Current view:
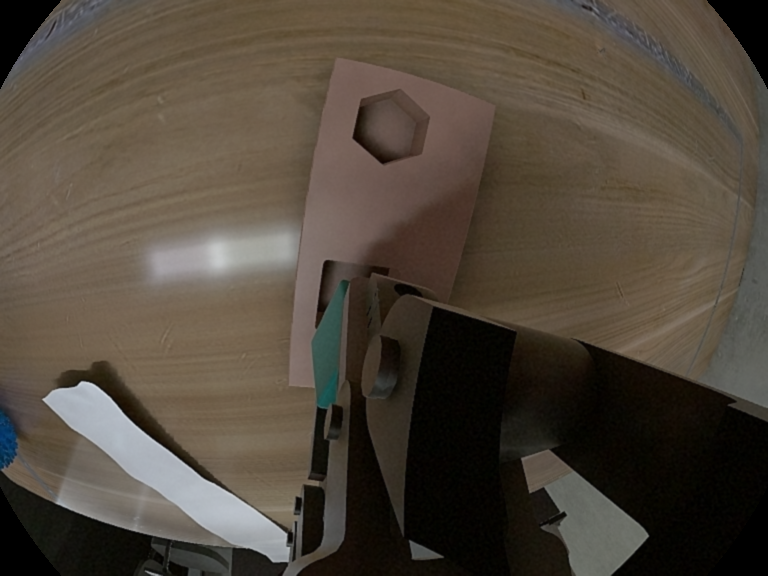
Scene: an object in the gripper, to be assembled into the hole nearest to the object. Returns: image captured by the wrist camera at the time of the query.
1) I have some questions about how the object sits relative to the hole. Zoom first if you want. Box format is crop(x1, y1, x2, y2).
crop(280, 210, 470, 400)
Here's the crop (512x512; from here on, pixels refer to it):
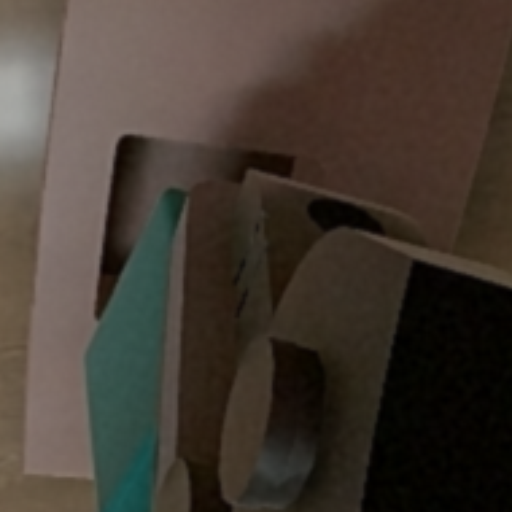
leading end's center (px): (225, 301)
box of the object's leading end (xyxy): [79, 177, 375, 396]
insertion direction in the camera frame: [-0.21, -0.38, 0.90]
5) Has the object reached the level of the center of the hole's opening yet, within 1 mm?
no
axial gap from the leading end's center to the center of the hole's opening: 16 mm
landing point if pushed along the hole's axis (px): (207, 244)
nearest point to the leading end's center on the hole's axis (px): (225, 300)
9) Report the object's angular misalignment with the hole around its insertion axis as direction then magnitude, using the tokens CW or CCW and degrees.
CW 13.5
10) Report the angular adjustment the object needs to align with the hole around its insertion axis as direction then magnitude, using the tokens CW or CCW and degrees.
CCW 13.5
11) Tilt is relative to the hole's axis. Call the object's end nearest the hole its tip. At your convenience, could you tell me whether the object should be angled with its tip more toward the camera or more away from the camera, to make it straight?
Away
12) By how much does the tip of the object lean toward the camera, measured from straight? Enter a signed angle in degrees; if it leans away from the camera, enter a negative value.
11.8°
